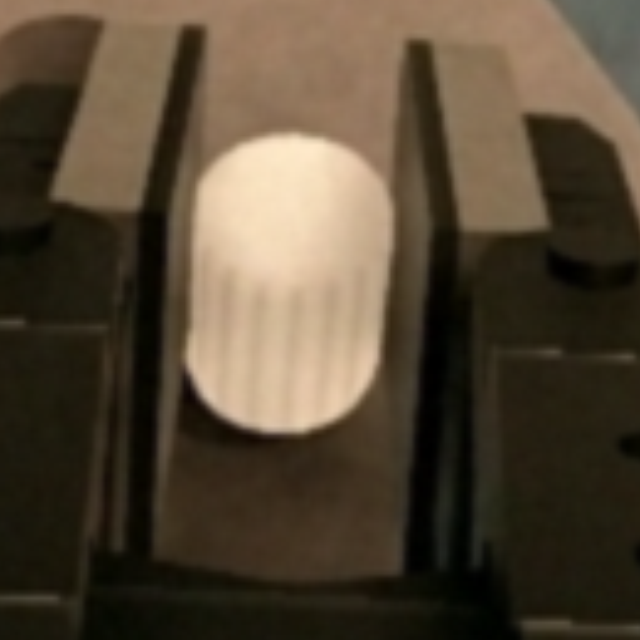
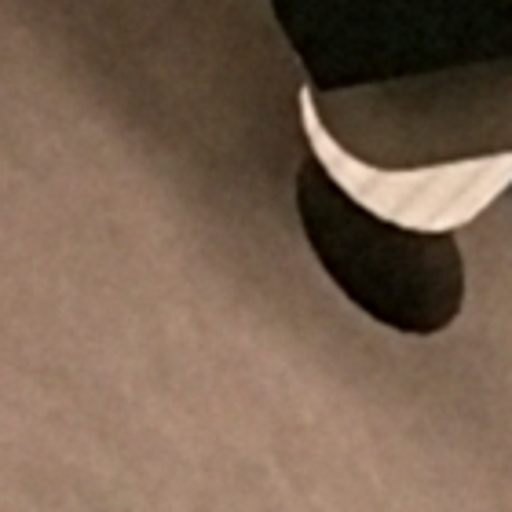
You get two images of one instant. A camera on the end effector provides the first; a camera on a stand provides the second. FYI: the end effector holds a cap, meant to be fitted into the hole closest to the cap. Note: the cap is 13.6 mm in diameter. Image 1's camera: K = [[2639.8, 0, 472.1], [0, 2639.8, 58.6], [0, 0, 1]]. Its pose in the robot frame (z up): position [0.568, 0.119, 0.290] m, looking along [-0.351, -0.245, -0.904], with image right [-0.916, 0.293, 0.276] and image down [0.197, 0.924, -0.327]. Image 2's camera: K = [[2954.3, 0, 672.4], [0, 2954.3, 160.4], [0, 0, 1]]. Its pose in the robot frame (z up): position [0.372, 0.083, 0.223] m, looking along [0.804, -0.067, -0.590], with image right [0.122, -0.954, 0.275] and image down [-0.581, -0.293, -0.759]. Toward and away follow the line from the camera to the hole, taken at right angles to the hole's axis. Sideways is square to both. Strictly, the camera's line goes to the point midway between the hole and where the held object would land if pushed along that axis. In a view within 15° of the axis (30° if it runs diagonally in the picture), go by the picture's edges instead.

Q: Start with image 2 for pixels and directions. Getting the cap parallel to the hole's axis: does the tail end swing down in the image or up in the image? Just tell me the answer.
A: Down
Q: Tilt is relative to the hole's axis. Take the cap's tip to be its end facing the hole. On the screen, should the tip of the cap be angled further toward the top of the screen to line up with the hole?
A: Yes
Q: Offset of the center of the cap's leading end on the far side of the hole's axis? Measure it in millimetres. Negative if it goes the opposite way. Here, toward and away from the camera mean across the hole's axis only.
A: -3.1
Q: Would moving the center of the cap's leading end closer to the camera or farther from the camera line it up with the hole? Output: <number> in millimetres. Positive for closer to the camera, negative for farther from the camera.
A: -3.1
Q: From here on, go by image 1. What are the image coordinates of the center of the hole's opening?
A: (234, 371)
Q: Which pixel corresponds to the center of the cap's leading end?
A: (280, 363)
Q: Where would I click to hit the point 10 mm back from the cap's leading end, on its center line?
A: (287, 278)
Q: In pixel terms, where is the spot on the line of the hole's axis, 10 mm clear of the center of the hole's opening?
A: (241, 276)
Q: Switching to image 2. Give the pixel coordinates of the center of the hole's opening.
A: (382, 235)
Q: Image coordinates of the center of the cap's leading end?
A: (380, 152)
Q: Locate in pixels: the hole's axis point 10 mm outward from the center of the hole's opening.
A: (488, 159)
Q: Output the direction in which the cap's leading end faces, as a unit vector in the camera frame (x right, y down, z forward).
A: [-0.64, 0.59, 0.49]
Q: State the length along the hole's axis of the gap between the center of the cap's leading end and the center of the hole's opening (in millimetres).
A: 5.8
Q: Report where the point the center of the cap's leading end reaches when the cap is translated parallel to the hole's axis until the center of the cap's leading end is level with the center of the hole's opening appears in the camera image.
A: (319, 197)
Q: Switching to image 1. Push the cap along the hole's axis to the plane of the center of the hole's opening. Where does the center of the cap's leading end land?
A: (275, 417)
